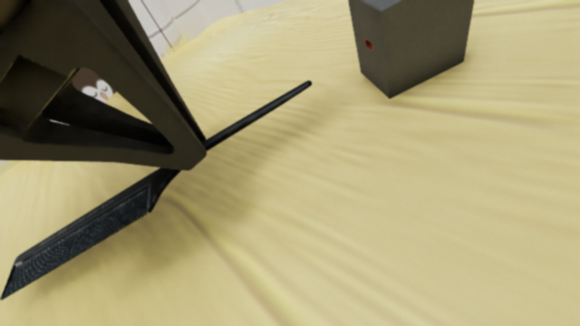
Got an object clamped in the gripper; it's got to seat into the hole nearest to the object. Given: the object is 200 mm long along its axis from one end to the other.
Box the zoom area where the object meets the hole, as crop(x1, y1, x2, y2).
crop(230, 0, 440, 210)
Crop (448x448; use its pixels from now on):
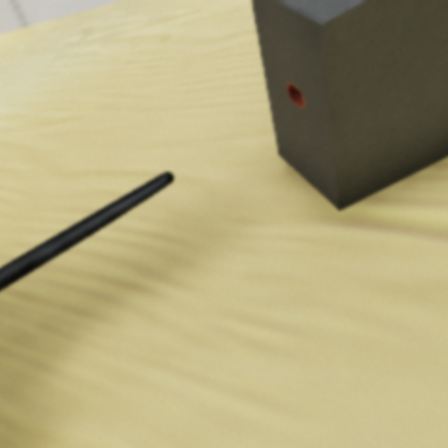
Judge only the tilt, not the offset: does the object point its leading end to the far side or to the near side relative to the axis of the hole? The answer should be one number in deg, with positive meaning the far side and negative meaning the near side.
-0.7
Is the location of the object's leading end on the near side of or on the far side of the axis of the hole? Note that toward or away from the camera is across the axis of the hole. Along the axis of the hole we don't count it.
near side
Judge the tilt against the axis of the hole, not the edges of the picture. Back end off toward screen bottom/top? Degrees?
Toward screen bottom, 3.1°
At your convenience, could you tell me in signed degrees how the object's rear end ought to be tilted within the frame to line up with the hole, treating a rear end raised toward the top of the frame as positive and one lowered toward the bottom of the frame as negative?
+3.1°
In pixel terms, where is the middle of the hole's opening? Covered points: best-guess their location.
(295, 95)
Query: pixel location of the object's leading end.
(173, 174)
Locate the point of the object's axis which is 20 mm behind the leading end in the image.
(101, 217)
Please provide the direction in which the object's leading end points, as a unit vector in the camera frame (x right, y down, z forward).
[0.87, -0.49, -0.11]
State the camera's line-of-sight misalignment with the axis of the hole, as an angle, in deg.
69.0
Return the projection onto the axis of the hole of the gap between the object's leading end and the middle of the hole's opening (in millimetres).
34
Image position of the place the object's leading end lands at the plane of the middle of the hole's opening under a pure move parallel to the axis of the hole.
(305, 105)
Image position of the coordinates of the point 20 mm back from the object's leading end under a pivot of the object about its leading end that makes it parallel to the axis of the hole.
(99, 213)
